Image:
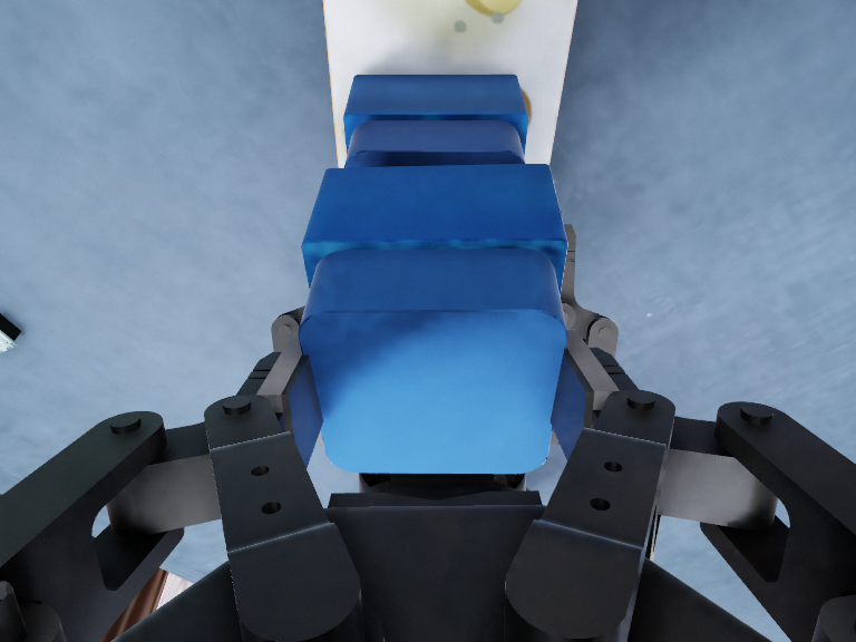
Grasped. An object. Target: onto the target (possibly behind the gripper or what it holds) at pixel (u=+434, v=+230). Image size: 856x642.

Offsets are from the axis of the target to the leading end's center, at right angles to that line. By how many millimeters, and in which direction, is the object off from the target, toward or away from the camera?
3 mm toward the camera

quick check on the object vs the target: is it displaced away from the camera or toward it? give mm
toward the camera, 3 mm

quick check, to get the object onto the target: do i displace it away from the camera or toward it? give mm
away from the camera, 3 mm

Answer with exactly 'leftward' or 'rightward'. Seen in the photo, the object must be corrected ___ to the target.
leftward

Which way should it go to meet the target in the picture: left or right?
Left
